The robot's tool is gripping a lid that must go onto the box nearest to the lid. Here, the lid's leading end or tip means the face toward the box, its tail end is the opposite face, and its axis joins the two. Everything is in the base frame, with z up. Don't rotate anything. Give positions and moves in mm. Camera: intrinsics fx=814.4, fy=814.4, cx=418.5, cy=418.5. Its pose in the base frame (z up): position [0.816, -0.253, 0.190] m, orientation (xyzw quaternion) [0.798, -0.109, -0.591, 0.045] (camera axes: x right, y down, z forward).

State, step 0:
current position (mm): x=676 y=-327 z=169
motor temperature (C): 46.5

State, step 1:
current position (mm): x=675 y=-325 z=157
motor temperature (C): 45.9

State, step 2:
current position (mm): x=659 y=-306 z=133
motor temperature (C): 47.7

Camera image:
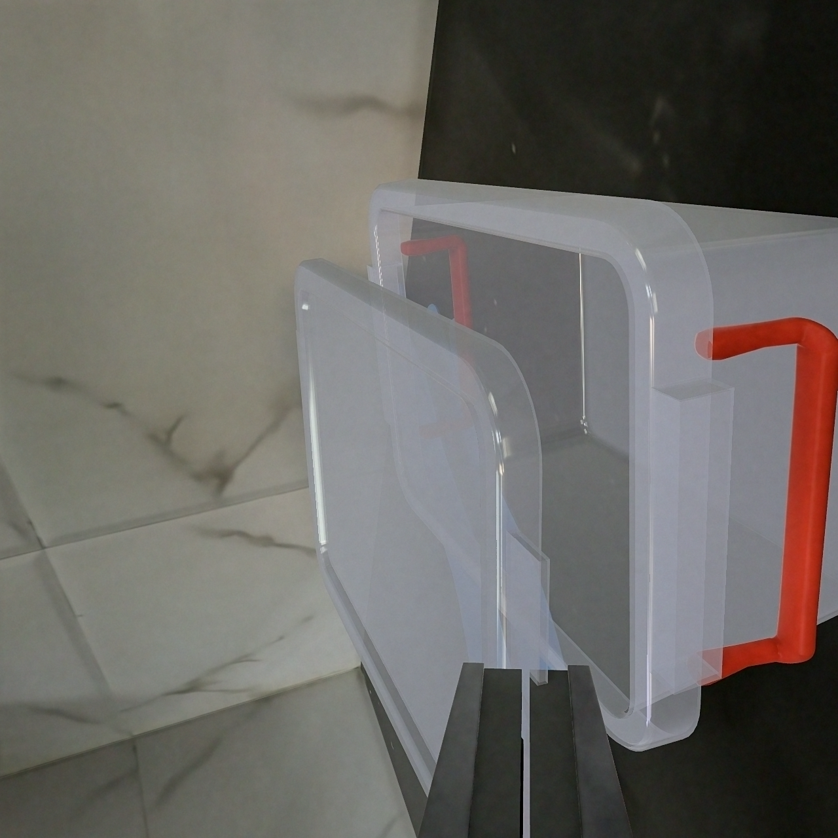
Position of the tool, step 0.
x=676 y=-327 z=169

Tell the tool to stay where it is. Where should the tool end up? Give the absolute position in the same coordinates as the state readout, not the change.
x=659 y=-306 z=133

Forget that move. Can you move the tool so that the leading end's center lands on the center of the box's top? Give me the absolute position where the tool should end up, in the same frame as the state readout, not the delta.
x=666 y=-281 z=102
